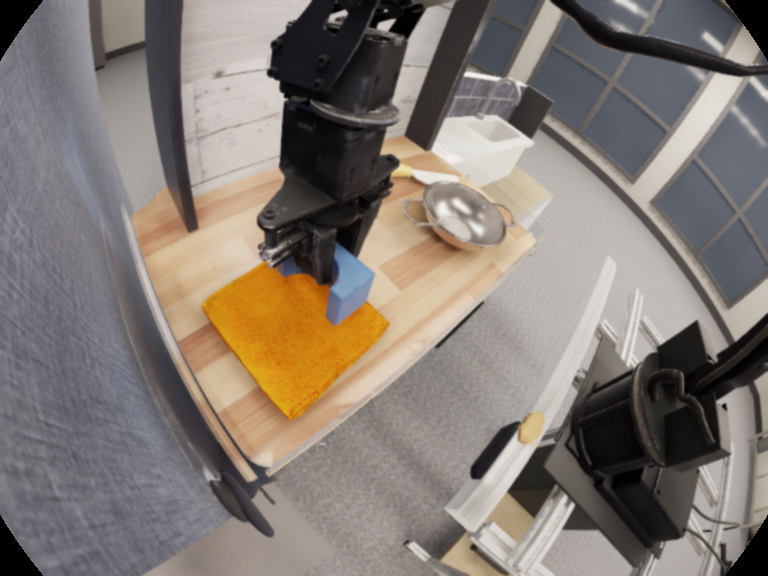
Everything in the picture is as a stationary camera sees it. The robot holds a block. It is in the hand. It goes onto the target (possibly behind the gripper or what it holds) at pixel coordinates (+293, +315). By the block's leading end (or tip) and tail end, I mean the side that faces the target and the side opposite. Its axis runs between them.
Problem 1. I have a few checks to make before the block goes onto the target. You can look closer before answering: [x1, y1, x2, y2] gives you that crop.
[100, 90, 480, 470]
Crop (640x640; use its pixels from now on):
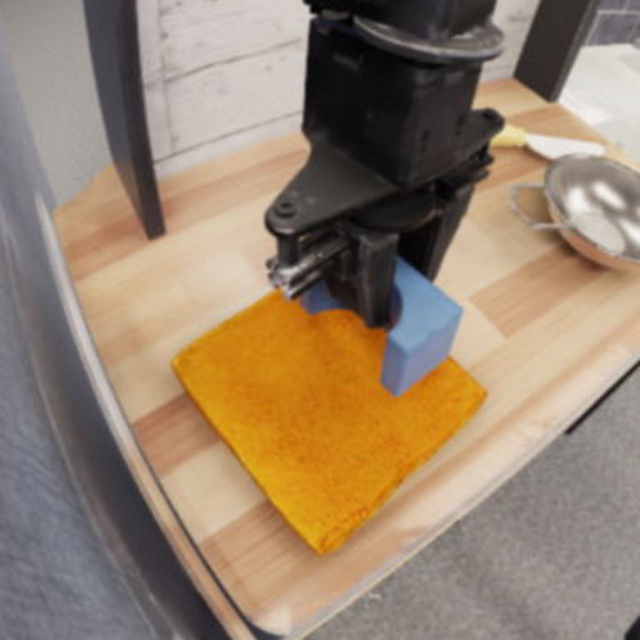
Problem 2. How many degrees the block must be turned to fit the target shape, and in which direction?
1.8° counterclockwise
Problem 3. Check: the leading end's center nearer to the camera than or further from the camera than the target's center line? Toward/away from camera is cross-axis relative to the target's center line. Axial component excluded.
Further
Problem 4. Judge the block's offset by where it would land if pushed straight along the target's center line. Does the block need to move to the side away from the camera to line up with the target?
No
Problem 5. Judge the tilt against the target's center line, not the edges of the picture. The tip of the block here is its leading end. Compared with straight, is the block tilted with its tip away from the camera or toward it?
It's tilted with its tip toward the camera.
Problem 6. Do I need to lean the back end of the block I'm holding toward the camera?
Yes.
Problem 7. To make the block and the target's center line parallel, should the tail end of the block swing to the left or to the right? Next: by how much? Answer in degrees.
Right, 2.1 degrees
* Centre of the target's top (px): (326, 379)
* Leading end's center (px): (371, 330)
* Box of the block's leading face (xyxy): [297, 271, 450, 401]
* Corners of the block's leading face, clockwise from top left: (297, 304), (353, 271), (450, 357), (394, 401)
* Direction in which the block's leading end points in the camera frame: [-0.22, 0.61, 0.76]
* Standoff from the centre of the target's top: 0.023 m
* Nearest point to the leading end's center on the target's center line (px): (326, 351)
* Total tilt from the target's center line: 4.8 degrees
